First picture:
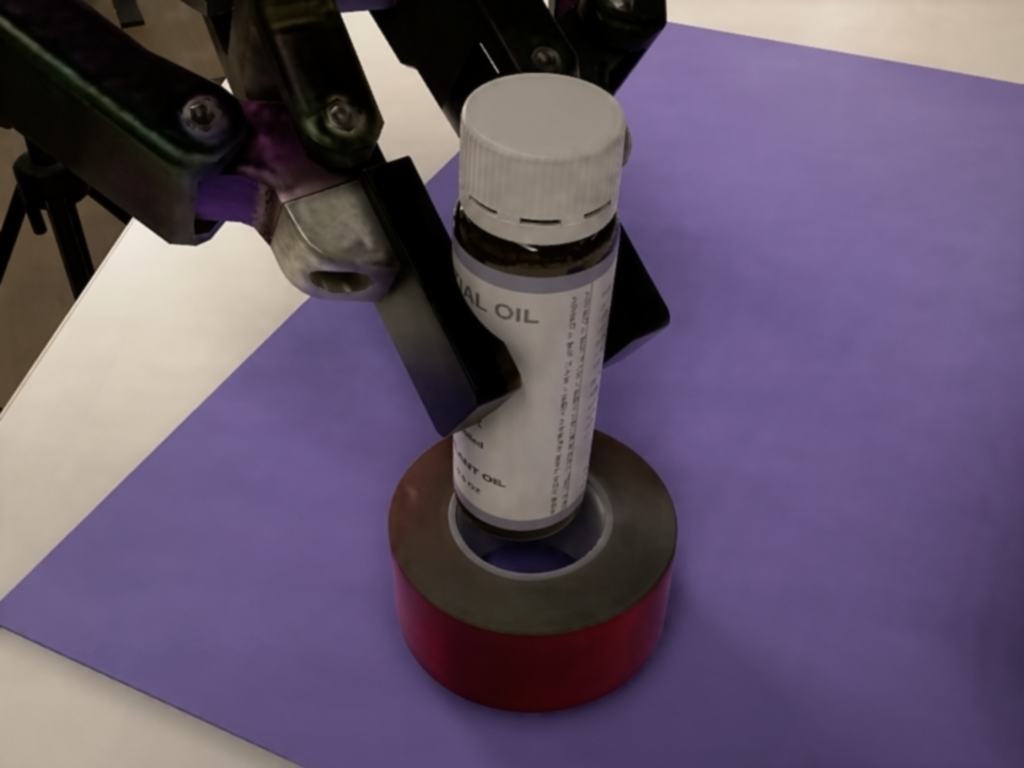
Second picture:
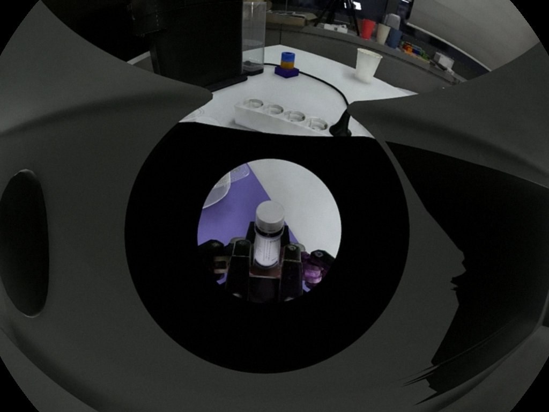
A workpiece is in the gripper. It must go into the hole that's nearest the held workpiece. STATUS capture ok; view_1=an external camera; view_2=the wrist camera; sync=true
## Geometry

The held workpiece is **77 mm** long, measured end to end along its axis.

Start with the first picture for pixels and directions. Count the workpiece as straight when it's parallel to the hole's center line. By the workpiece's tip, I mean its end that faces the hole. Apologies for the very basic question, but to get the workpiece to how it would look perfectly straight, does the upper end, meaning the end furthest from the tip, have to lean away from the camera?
Yes
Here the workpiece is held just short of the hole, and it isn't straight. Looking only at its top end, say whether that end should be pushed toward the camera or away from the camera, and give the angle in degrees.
Away from the camera, 3°
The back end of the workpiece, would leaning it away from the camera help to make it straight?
Yes
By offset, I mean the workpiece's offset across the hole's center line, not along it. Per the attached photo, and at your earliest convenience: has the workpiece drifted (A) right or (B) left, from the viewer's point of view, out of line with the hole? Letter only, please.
B
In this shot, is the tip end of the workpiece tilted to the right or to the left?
It's tilted to the left.
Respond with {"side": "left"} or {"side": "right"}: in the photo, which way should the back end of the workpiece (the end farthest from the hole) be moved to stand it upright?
{"side": "left"}
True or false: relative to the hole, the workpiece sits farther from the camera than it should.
True
